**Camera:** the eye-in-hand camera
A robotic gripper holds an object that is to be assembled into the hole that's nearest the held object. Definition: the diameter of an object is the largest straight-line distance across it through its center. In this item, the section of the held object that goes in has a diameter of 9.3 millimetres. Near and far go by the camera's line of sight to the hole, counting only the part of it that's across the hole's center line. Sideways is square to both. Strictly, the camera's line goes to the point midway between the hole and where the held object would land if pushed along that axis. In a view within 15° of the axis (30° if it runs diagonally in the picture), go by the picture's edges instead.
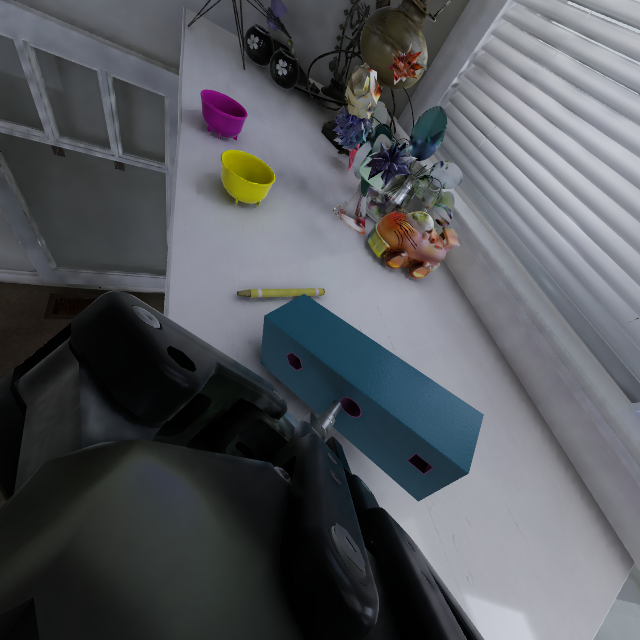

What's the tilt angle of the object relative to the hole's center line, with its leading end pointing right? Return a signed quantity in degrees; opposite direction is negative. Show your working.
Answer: Leading end at [337, 404]
10 mm back along its center line: [329, 415]
If it were straight, that would be at [327, 415]
The difference has a component of 1.8 px right
At about 1.84 px/mm, that's 1.8 / 1.84 = 1.0 mm
Its rear end leans asin(1.0 / 10) = 6° that way, so its leading end points left
So: -6
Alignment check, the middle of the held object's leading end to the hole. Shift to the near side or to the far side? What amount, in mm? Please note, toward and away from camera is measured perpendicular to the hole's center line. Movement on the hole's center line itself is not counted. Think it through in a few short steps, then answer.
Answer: Leading end at [337, 404], hole at [350, 407]
Gap along the axis ≈ 5.9 mm
Pushed straight in, it lands at [342, 397]
Its miss has a component of 1.9 px to the near side
Scale that way ≈ 0.94 px/mm
Offset = 1.9 / 0.94 = 2.0 mm
So: far side, 2.0 mm
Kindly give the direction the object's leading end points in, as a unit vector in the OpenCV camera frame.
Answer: [0.50, -0.41, 0.76]
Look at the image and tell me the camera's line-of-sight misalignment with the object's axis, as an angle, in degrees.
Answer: 51°
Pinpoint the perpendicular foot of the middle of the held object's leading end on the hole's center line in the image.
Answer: [345, 413]
